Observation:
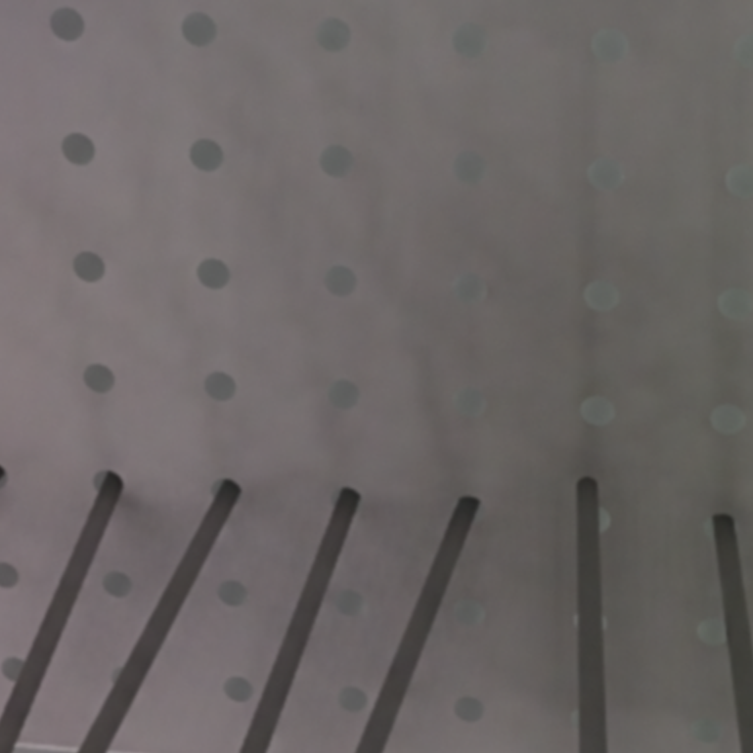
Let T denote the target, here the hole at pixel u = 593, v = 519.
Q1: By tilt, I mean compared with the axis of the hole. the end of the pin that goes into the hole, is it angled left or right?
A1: left
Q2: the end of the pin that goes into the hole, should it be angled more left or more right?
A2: right
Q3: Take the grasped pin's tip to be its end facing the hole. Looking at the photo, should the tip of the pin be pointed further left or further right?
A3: It should be pointed further right.
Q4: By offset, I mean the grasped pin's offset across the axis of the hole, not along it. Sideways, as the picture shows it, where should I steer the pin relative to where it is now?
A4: Further right
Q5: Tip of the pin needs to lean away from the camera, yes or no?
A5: No
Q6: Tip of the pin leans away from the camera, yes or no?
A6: Yes
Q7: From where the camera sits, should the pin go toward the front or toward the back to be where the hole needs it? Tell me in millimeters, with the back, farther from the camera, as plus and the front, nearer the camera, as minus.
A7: +3.7 mm
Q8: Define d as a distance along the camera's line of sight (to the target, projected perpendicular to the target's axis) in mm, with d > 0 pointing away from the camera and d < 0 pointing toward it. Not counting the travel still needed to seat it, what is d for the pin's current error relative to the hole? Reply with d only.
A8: -3.7
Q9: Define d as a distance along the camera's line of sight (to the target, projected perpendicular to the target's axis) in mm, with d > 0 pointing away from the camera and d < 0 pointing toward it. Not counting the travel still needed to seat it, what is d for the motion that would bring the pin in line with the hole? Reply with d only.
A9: 3.7
